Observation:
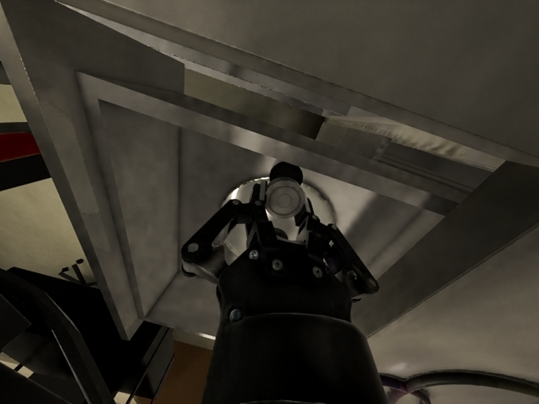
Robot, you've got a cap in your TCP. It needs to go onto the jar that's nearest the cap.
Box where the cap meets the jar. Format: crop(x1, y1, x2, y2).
crop(240, 140, 340, 240)
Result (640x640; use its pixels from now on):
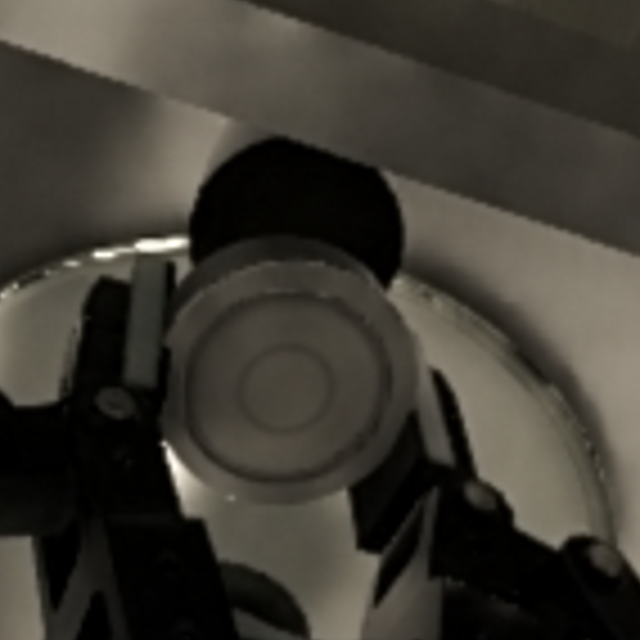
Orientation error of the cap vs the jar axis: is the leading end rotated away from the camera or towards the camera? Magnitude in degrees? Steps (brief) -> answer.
If it were straight, the cap would be seen about 27° from end-on
It's seen about 24° from end-on
Its tail end leans 27 - 24 = 3° towards the camera, so its leading end points away from the camera
Answer: 3° away
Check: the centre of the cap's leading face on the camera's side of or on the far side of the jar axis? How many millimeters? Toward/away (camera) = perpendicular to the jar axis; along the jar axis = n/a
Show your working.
Leading end at (274, 357), jar at (294, 243)
Gap along the axis ≈ 32.7 mm
Pushed straight on, it lands at (281, 280)
Its miss has a component of 38.2 px away from the camera
Scale that way ≈ 4.98 px/mm
Offset = 38.2 / 4.98 = 7.7 mm
Answer: 7.7 mm to the far side
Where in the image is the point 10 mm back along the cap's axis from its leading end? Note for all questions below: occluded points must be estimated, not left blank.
(283, 382)
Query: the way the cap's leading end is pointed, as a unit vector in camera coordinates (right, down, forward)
[-0.06, -0.43, 0.90]
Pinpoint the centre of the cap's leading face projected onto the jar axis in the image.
(290, 315)
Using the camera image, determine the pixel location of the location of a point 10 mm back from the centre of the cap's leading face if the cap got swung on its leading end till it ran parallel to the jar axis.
(272, 386)
